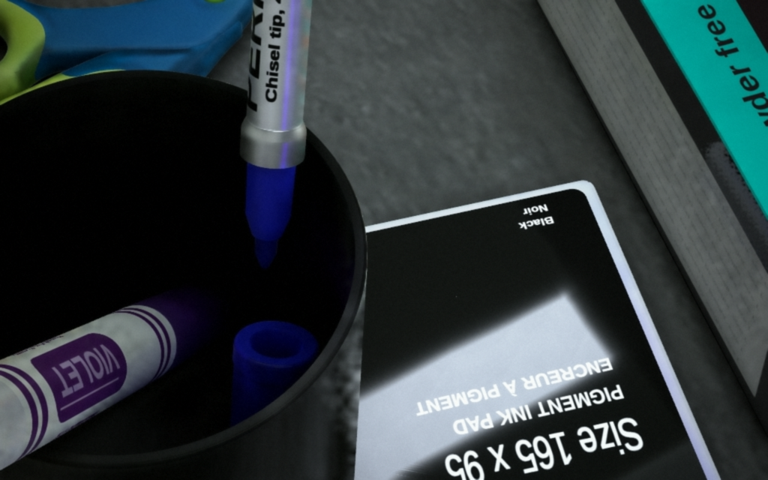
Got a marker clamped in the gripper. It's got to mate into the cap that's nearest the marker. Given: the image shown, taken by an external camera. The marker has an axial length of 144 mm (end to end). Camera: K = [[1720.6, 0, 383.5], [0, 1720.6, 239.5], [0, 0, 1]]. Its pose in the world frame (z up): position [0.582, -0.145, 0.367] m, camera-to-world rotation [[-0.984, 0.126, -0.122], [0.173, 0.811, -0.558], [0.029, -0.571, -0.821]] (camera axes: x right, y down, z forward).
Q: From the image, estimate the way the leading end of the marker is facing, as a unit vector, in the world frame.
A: [0.14, 0.43, -0.89]
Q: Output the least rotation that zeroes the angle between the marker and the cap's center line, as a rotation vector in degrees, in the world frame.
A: [-1, 0, 0]
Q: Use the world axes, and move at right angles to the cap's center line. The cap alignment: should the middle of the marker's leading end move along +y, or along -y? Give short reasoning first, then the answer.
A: Move right ≈ 3.4 mm, along [-0.98, 0.21, -0.07]
Move to the far side ≈ -1.0 mm, along [-0.16, -0.89, -0.43]
y: 3.4 × 0.21 + -1.0 × -0.89 = 1.6 mm
Answer: +y
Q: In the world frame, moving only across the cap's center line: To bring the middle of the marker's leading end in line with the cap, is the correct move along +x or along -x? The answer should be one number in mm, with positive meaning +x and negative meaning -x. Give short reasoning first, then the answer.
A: Move right ≈ 3.4 mm, along [-0.98, 0.21, -0.07]
Move to the far side ≈ -1.0 mm, along [-0.16, -0.89, -0.43]
x: 3.4 × -0.98 + -1.0 × -0.16 = -3.2 mm
Answer: -3.2
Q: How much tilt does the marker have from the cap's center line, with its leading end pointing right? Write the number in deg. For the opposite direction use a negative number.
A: 1
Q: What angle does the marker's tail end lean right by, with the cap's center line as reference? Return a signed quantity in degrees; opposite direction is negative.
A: -1
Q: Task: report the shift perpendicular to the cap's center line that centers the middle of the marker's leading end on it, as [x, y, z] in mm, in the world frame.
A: [-3.2, 1.6, 0.2]
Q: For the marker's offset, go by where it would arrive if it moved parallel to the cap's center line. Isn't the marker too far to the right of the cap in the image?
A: No
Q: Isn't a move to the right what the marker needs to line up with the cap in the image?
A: Yes
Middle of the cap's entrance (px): (276, 342)
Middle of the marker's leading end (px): (264, 266)
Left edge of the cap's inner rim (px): (251, 340)
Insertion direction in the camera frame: [-0.10, 0.87, 0.49]
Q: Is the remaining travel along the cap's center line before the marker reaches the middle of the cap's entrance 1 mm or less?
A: No
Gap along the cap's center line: 15.7 mm
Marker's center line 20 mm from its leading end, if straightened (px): (272, 170)
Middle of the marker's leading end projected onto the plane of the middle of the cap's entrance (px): (258, 338)
